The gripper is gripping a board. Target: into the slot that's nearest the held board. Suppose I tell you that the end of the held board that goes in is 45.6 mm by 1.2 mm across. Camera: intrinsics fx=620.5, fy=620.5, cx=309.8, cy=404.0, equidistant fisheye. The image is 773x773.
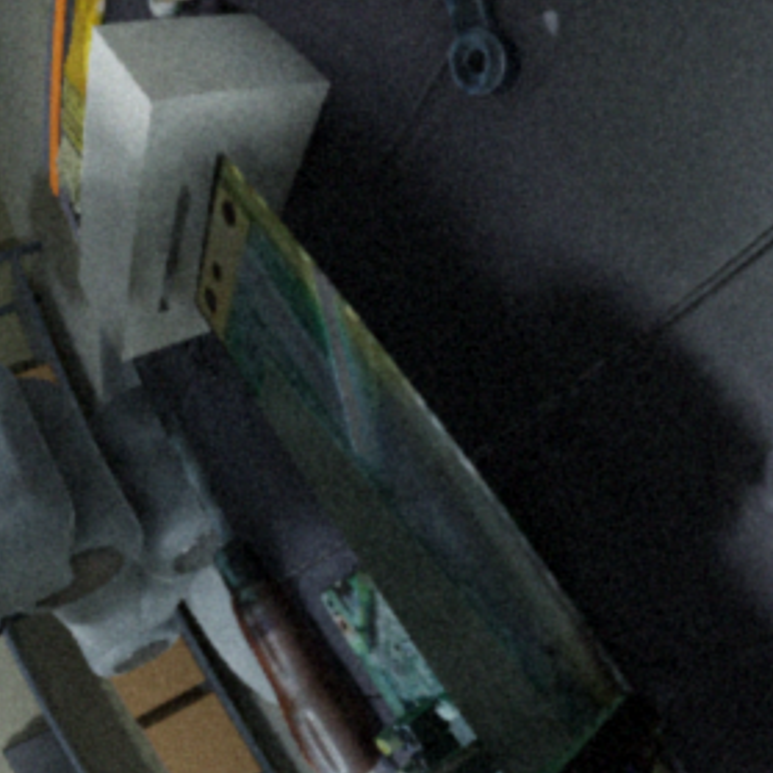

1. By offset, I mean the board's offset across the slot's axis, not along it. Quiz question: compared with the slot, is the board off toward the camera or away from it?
Toward it
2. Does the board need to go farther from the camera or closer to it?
Farther from the camera, by 14 mm.
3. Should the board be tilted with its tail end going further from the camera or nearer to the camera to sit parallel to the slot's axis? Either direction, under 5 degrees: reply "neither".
further
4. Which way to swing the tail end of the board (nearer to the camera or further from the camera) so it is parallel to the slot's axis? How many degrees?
7 degrees further
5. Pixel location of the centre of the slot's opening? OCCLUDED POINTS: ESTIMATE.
(173, 254)
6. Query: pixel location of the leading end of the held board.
(205, 233)
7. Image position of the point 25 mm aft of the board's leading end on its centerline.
(256, 306)
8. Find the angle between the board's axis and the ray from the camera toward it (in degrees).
48
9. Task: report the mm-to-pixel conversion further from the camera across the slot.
2.2
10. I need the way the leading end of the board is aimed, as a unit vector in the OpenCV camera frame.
[-0.52, -0.76, 0.40]
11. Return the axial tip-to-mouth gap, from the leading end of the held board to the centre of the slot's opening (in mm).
10
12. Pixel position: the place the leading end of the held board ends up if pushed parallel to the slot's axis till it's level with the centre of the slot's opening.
(186, 205)
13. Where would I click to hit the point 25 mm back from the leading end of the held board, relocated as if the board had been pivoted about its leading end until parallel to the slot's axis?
(259, 312)
